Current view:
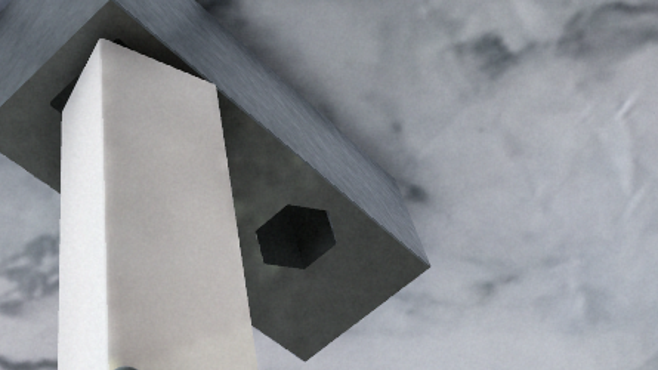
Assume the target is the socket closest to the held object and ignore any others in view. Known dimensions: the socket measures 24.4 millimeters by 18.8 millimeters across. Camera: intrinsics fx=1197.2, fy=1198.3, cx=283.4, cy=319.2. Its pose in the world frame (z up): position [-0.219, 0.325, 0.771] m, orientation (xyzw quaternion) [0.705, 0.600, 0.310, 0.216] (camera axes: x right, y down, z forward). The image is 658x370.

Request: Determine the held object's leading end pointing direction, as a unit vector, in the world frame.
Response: [0.00, 0.05, -1.00]
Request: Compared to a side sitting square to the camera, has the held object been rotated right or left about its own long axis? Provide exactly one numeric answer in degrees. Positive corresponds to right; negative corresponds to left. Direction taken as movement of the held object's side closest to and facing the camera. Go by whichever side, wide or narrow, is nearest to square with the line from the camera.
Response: 28
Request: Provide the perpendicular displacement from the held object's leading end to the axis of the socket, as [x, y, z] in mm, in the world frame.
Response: [3.6, -2.0, 0.0]
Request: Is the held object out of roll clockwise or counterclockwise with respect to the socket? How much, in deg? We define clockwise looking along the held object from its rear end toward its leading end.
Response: 19° counterclockwise
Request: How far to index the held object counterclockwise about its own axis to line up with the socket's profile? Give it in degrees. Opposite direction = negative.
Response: -19
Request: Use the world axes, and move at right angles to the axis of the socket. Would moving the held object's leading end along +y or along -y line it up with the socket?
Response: -y
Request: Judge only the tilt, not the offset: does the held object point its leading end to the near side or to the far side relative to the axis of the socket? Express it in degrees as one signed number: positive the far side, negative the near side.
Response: 0
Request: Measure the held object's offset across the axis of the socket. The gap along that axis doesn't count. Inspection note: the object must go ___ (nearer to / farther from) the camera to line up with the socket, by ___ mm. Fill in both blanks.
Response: Farther from, 3.7 mm
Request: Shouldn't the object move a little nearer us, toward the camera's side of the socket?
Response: No
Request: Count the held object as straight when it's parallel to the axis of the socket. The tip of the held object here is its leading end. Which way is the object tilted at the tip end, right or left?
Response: Right
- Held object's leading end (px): (138, 98)
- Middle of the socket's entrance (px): (130, 108)
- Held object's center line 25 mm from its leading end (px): (144, 179)
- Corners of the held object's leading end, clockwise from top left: (100, 35), (217, 84), (174, 156), (60, 112)
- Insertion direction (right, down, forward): [-0.18, -0.68, 0.72]
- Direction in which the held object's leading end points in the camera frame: [-0.12, -0.68, 0.72]
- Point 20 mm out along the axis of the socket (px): (140, 171)
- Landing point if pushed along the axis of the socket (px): (137, 91)
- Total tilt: 3°
